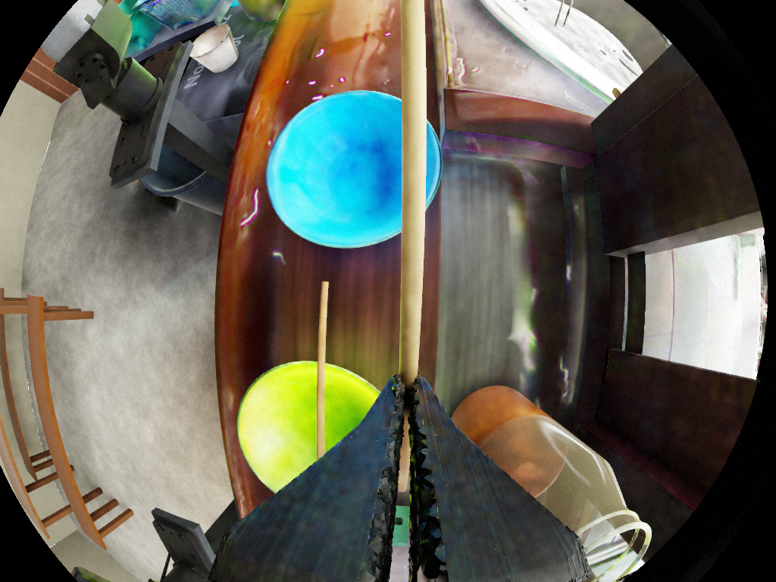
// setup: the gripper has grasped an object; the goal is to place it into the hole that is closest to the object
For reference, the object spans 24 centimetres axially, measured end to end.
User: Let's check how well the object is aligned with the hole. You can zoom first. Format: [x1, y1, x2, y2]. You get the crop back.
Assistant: [340, 460, 440, 560]
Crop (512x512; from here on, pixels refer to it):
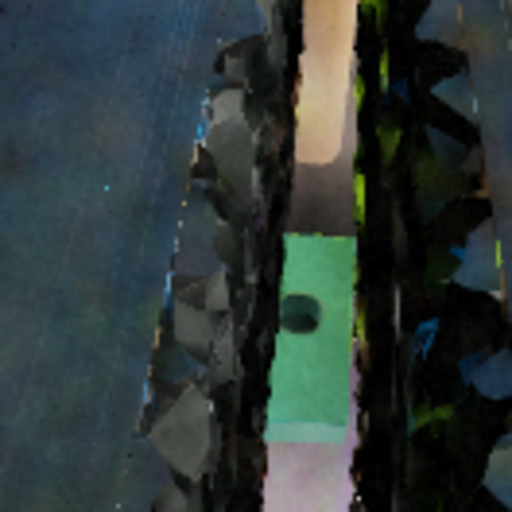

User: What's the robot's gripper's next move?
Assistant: Swing the object's tail end 8° away from the camera, pivoting on its leading end. Move the object 1 mm right and 3 mm away from the camera. Then slide it straight in.
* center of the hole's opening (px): (299, 313)
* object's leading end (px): (314, 141)
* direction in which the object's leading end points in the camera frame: [0.02, 0.83, 0.56]
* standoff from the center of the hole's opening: 79 mm
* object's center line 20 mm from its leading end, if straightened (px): (322, 69)
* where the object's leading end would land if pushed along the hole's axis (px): (292, 328)
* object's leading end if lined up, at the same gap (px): (324, 121)
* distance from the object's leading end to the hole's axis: 3 mm
